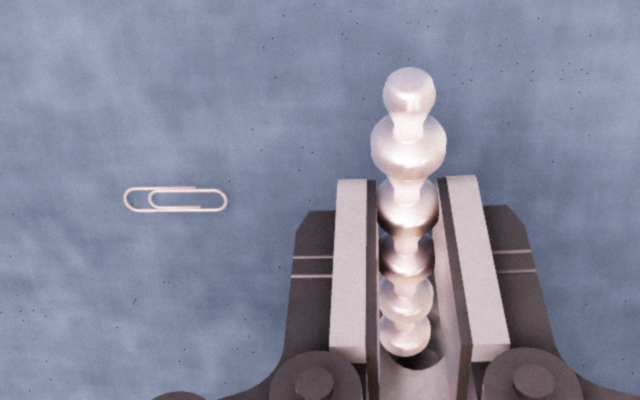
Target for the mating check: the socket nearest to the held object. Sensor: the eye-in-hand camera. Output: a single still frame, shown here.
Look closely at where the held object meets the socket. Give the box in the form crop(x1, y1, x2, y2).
crop(290, 200, 490, 400)
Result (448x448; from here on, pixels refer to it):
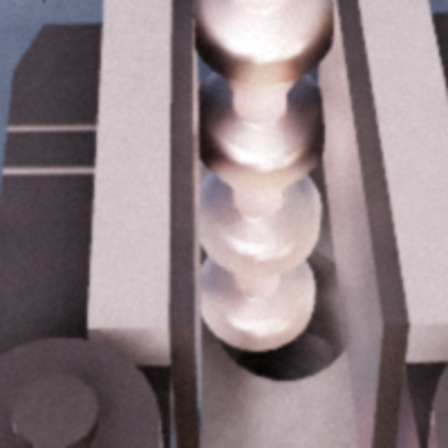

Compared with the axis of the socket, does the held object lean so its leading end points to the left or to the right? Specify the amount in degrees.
left, 4 degrees

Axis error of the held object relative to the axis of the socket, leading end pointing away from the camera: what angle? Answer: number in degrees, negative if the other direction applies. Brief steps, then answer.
Leading end at [255, 301]
30 mm back along its center line: [258, 145]
If it were straight, that would be at [240, 192]
The difference has a component of 46.7 px further from the camera
At about 10.94 px/mm, that's 46.7 / 10.94 = 4.3 mm
Its rear end leans asin(4.3 / 30) = 8° that way, so its leading end points nearer to the camera
Final answer: -8

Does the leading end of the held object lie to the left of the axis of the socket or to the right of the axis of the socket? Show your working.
Leading end at [255, 301], socket at [283, 310]
Gap along the axis ≈ 2.3 mm
Pushed straight in, it lands at [256, 308]
Its miss has a component of 26.0 px to the left
Scale that way ≈ 9.89 px/mm
Offset = 26.0 / 9.89 = 2.6 mm
Final answer: left

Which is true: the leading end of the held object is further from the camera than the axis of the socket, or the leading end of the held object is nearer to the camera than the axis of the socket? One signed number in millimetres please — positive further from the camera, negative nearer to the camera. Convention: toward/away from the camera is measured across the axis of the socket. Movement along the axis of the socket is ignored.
0.5
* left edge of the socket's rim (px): [211, 317]
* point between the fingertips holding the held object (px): [263, 94]
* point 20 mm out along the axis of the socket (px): [277, 244]
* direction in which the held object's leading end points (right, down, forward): [0.08, 0.59, 0.80]
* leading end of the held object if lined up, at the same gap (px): [282, 303]
